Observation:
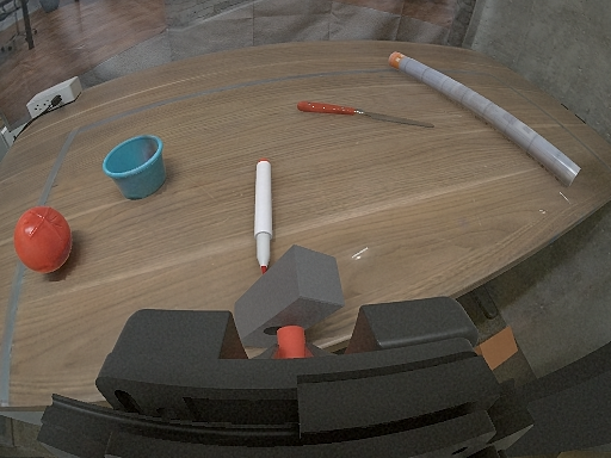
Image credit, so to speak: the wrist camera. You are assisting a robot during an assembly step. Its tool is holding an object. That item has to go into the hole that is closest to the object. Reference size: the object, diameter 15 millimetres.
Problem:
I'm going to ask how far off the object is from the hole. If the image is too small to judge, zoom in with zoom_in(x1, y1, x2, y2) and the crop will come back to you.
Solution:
zoom_in(220, 300, 340, 420)
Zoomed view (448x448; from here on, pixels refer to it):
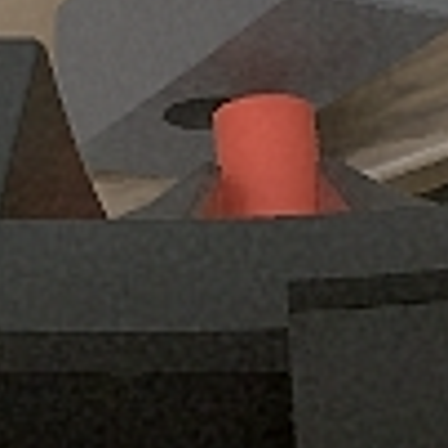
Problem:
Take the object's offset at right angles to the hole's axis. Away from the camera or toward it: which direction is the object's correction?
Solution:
Away from the camera.
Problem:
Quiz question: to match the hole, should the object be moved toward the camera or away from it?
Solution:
Away from it
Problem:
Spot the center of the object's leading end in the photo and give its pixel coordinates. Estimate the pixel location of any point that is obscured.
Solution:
x=263, y=111
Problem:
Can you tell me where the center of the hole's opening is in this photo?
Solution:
x=210, y=113
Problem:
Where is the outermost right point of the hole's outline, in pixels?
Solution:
x=259, y=110
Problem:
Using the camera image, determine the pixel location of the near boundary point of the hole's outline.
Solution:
x=208, y=96
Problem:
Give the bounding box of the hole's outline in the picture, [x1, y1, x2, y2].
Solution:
[162, 96, 259, 130]
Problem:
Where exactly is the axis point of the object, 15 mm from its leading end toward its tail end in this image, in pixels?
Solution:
x=272, y=206
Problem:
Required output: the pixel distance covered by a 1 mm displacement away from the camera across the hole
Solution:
2.1
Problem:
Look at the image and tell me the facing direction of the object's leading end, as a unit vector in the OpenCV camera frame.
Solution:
[-0.10, -0.77, 0.63]
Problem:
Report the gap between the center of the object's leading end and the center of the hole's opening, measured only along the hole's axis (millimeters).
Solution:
5 mm
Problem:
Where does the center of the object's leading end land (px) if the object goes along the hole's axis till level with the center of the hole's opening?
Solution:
x=260, y=78
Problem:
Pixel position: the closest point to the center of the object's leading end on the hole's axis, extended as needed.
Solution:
x=213, y=144
